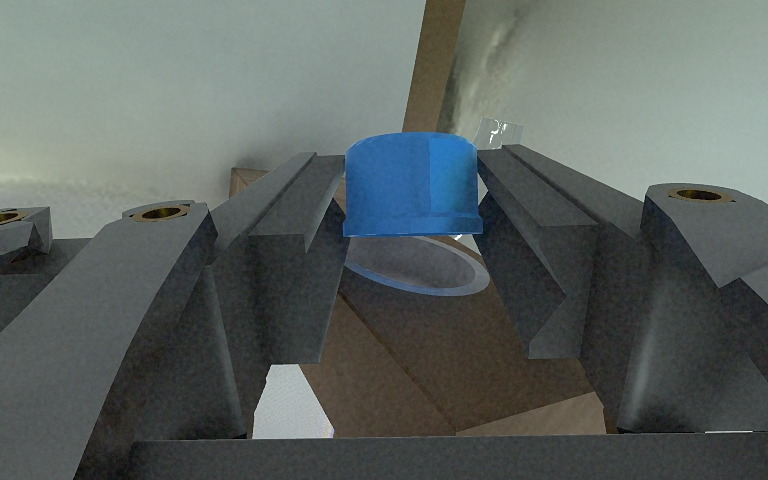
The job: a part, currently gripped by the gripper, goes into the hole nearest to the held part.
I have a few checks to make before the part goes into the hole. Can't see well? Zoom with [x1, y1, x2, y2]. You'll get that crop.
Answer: [260, 80, 550, 370]
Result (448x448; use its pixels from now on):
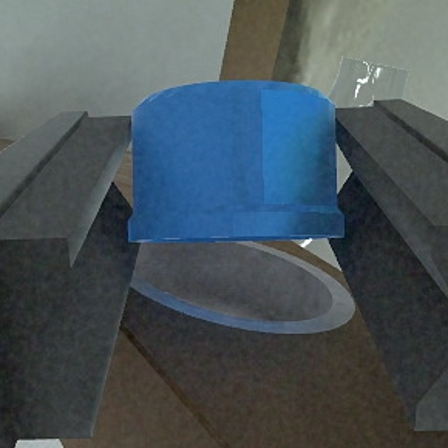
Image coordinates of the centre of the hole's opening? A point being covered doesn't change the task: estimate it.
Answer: (230, 273)
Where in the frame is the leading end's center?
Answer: (235, 239)
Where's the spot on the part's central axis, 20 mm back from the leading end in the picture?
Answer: (232, 109)
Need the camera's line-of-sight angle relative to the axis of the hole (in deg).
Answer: 70.1°
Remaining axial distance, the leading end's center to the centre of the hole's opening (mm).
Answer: 11.0 mm
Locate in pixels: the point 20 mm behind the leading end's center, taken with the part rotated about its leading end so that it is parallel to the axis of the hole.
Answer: (266, 110)
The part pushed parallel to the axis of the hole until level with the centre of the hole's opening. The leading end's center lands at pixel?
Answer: (219, 303)
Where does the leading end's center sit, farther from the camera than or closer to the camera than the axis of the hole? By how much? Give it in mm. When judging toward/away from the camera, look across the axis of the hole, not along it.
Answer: Closer, 15.1 mm
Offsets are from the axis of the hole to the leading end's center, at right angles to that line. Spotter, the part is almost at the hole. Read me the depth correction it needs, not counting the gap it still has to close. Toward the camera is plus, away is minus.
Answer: -15.1 mm
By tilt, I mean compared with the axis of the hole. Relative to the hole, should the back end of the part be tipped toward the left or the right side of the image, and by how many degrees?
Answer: Toward the right side, 14.9 degrees
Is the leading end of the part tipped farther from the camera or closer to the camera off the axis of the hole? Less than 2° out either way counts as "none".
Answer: Closer
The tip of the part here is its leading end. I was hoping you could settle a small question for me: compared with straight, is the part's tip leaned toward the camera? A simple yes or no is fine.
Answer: Yes
